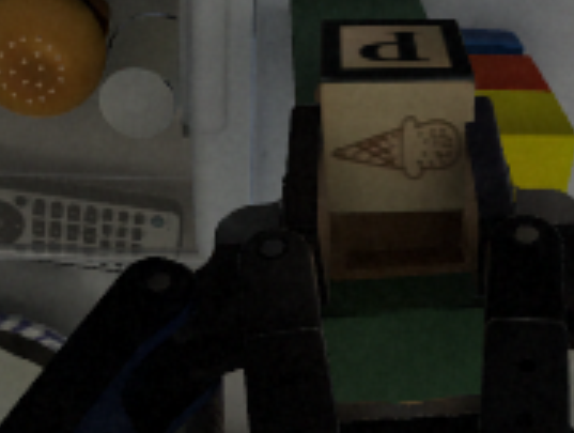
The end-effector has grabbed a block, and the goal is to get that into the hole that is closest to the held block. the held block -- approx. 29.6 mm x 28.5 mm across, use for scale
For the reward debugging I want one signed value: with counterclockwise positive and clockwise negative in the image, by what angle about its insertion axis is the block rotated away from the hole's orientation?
-4°
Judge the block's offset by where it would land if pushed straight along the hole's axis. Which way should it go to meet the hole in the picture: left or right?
Right
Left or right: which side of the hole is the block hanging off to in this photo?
left
